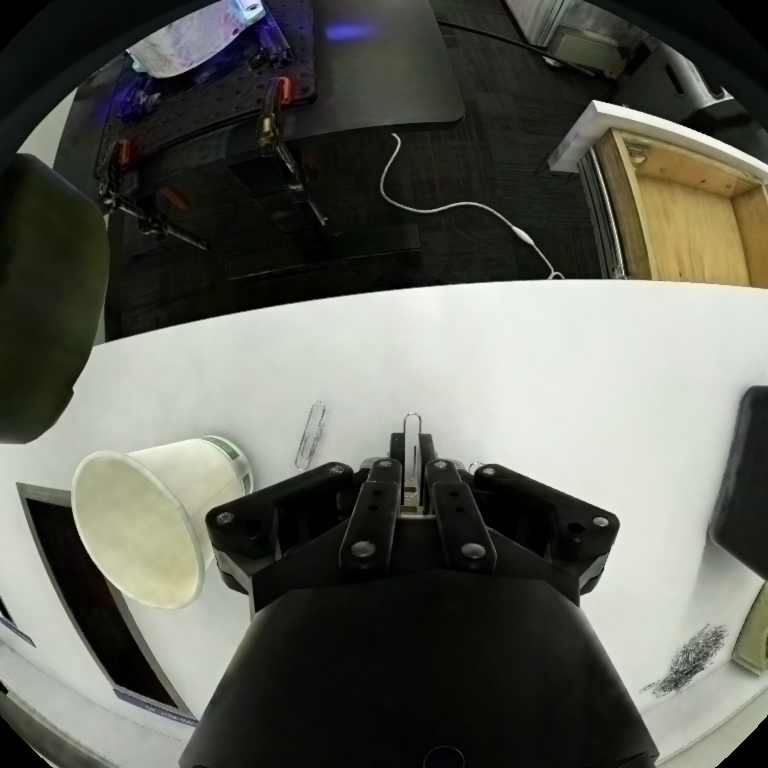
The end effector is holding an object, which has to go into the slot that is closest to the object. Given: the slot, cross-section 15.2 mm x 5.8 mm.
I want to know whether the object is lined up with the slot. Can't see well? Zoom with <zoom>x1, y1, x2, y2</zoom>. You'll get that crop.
<zoom>340, 430, 460, 550</zoom>
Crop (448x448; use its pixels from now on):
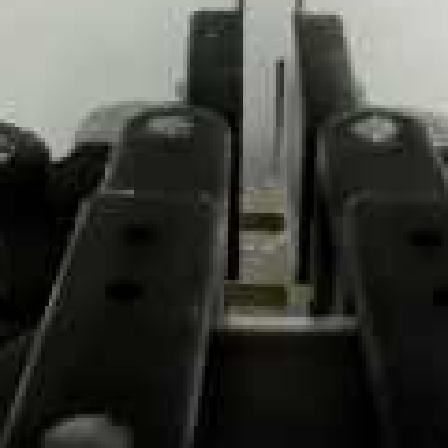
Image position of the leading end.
(259, 255)
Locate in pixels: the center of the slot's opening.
(239, 294)
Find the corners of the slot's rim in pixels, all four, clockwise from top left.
(188, 279), (289, 285), (291, 309), (187, 303)
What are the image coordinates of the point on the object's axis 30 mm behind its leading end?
(264, 67)
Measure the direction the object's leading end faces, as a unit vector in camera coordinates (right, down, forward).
[0.00, 0.98, 0.21]
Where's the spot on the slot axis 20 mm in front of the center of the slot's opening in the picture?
(251, 185)
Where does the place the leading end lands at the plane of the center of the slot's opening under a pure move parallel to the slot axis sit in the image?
(254, 293)
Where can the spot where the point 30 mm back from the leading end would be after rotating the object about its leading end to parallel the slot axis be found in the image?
(279, 79)
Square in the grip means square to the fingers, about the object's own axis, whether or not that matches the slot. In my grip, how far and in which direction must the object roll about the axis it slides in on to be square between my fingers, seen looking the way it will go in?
11° clockwise
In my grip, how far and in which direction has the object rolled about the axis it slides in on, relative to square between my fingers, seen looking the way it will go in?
11° counterclockwise
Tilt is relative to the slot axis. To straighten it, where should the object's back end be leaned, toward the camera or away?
It should be leaned toward the camera.
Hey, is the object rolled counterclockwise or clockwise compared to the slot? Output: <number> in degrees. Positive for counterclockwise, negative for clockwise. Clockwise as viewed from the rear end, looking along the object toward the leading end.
10
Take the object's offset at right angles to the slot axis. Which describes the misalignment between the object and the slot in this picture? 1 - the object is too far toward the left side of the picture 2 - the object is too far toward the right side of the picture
2
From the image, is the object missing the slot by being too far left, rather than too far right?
No
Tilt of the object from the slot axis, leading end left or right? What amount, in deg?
Right, 4°
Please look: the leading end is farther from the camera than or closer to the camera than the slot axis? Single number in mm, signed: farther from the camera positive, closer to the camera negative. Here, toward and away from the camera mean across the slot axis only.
1
